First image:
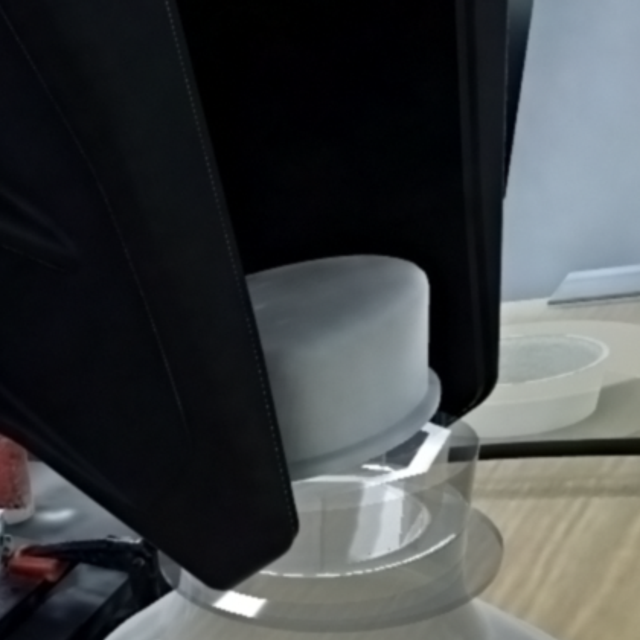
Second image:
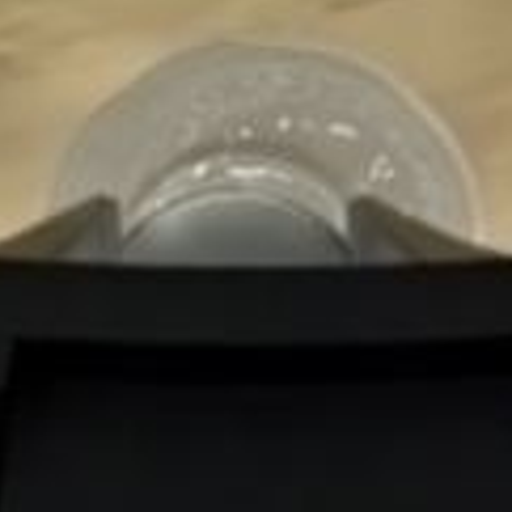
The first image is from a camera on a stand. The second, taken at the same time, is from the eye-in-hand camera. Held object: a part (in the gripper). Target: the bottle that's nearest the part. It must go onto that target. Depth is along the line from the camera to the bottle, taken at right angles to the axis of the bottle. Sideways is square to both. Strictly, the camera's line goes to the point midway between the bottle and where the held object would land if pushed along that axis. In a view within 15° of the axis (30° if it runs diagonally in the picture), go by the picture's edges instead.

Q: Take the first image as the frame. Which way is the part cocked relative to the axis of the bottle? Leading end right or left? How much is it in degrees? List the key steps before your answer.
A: Leading end at [258, 420]
10 mm back along its center line: [250, 332]
If it were straight, that would be at [255, 328]
The difference has a component of 5.2 px left
At about 11.88 px/mm, that's 5.2 / 11.88 = 0.4 mm
Its tail end leans asin(0.4 / 10) = 2° that way, so its leading end points right
So: Right, 2°
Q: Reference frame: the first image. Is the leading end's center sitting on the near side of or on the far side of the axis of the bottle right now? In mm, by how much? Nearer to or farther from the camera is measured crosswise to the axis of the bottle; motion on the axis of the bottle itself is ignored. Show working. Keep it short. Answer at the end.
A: Leading end at [258, 420], bottle at [307, 448]
Gap along the axis ≈ 2.6 mm
Pushed straight on, it lands at [259, 441]
Its miss has a component of 11.8 px to the far side
Scale that way ≈ 3.93 px/mm
Offset = 11.8 / 3.93 = 3.0 mm
So: Far side, 3.0 mm
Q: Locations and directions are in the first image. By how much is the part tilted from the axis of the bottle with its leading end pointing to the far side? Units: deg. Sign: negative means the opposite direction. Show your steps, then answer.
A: If it were straight, the part would be seen about 67° from end-on
It's seen about 64° from end-on
Its tail end leans 67 - 64 = 3° to the near side, so its leading end points to the far side
So: 3
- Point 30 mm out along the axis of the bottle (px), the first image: [309, 112]
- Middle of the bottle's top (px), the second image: [234, 265]
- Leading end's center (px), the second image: [232, 312]
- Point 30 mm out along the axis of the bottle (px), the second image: [209, 283]
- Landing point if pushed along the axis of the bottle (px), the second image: [234, 310]
